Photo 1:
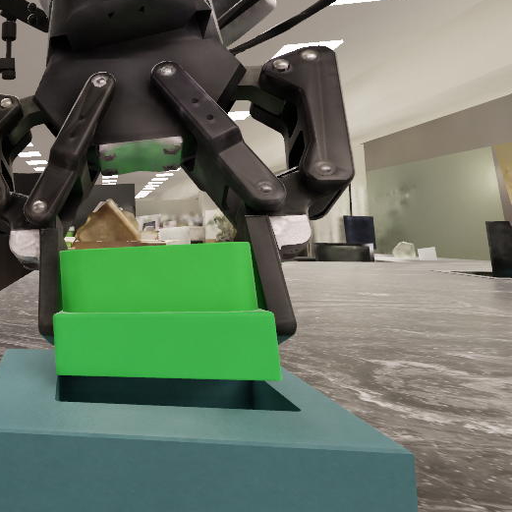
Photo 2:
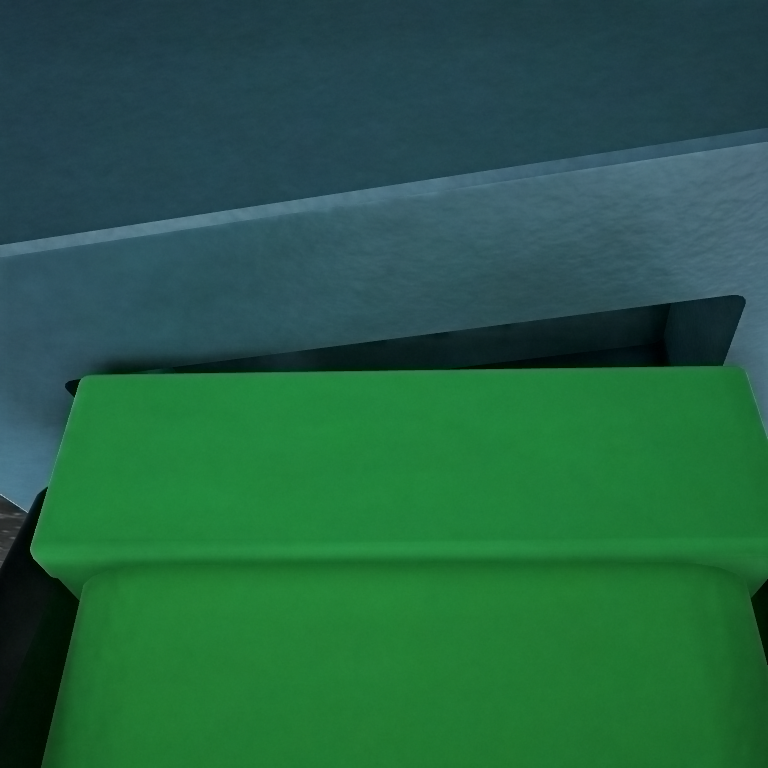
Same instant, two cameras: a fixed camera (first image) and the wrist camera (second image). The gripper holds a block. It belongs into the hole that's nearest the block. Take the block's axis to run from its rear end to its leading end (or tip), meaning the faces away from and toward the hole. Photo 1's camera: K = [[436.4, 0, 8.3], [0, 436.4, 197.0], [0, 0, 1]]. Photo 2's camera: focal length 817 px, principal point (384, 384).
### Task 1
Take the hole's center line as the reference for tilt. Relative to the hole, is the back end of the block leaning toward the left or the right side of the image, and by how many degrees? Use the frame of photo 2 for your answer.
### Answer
Toward the left side, 3 degrees
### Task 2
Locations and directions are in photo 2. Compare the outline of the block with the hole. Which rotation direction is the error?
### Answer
Clockwise
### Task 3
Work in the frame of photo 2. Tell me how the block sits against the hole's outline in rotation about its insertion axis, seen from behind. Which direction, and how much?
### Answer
Clockwise, 8 degrees
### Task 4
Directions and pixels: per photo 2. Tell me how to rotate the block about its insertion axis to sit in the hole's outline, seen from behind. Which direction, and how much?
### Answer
Counterclockwise, 8 degrees
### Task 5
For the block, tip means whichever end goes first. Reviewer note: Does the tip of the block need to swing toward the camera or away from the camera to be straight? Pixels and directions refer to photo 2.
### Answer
The tip needs to swing 5° toward the camera.
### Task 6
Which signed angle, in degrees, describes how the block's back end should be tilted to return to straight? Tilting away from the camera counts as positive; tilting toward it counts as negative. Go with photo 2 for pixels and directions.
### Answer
+5°
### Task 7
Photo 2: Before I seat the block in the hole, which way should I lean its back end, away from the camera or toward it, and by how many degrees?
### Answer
Away from the camera, by 5 degrees.
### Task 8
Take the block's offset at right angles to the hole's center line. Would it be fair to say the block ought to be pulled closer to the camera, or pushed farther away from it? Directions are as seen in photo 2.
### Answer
pushed
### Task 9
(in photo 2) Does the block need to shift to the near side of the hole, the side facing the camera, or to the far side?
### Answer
far
